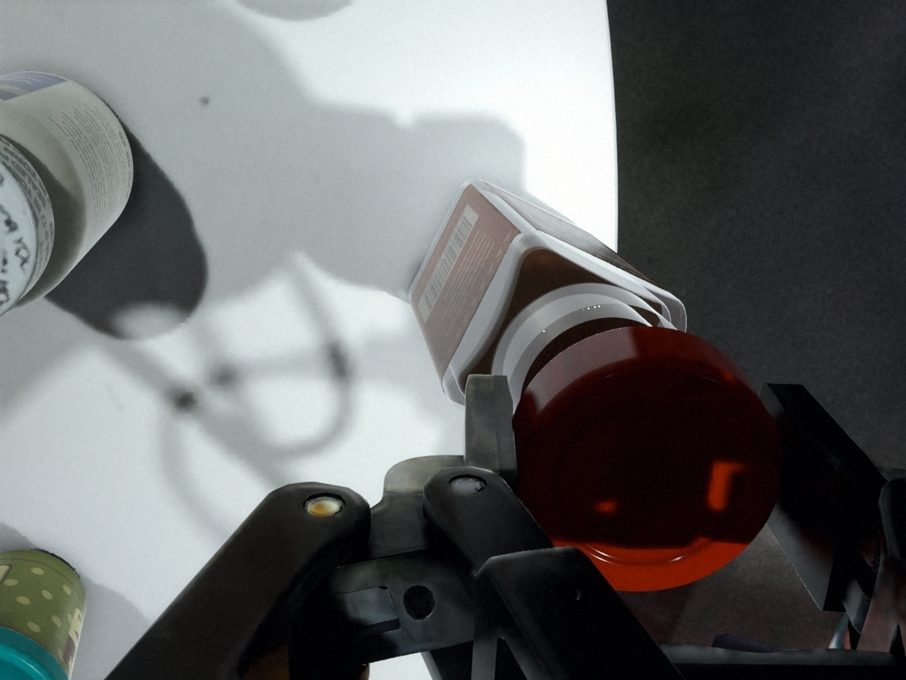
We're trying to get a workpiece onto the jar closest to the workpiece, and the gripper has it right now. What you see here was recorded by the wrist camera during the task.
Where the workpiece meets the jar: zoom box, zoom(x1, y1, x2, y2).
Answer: zoom(440, 250, 870, 680)
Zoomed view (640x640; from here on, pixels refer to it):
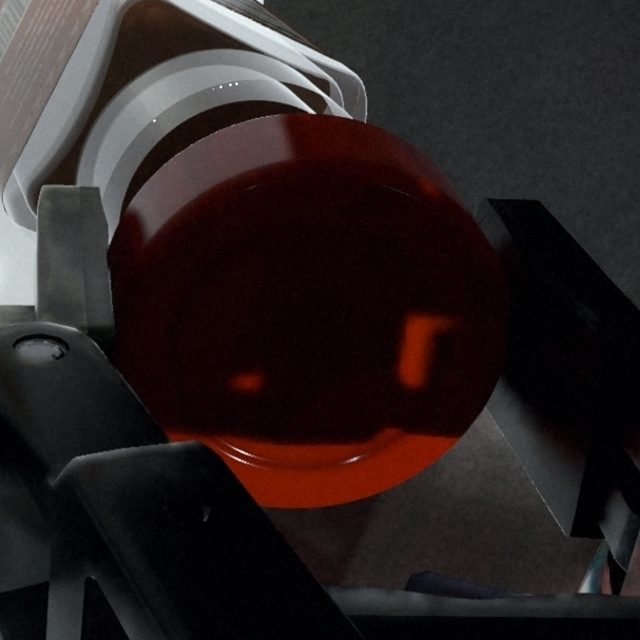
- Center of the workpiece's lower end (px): [288, 287]
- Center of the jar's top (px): [244, 224]
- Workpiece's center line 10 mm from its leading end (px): [305, 329]
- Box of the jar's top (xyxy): [98, 80, 386, 358]
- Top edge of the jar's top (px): [252, 79]
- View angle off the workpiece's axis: 30.1°
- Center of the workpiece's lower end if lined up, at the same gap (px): [284, 273]
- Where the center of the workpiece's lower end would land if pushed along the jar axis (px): [249, 236]
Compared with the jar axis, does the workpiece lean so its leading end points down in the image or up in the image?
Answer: Up
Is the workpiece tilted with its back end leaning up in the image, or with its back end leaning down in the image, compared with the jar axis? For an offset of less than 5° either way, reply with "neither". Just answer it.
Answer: neither
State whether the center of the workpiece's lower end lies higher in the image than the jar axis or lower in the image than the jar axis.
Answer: Lower
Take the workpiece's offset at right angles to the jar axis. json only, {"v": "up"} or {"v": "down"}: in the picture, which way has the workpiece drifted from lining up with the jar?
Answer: {"v": "down"}
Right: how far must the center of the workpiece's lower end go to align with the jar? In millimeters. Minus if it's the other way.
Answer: -0.7
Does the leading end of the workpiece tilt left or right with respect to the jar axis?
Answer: Right
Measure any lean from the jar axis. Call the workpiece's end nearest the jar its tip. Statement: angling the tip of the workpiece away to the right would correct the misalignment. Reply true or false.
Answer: false
